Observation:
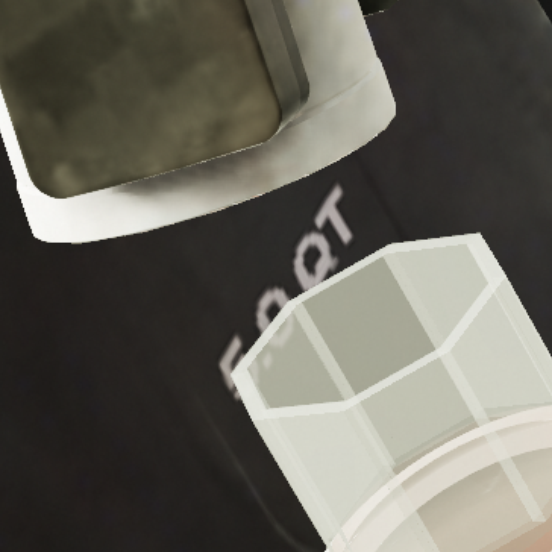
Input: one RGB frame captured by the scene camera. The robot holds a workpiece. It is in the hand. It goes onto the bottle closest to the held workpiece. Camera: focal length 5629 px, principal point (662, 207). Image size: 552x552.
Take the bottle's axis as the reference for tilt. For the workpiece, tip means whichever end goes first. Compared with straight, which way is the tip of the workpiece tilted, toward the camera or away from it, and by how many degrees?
Toward the camera, 11°
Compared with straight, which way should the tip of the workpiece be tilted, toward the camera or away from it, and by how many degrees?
Away from the camera, 11°
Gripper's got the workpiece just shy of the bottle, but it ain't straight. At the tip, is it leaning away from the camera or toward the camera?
Toward
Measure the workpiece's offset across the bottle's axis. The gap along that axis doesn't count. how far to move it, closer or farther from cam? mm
farther, 4 mm
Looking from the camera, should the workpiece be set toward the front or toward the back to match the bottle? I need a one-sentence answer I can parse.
It should be set toward the back.
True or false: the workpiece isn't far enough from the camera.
True
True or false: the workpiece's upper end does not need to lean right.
true
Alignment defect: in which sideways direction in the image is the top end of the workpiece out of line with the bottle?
Right
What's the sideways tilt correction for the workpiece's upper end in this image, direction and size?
Left, 11°
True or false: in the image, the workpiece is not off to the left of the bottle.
False
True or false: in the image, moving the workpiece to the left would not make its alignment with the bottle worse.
False
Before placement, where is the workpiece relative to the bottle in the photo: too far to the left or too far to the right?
It's too far to the left.
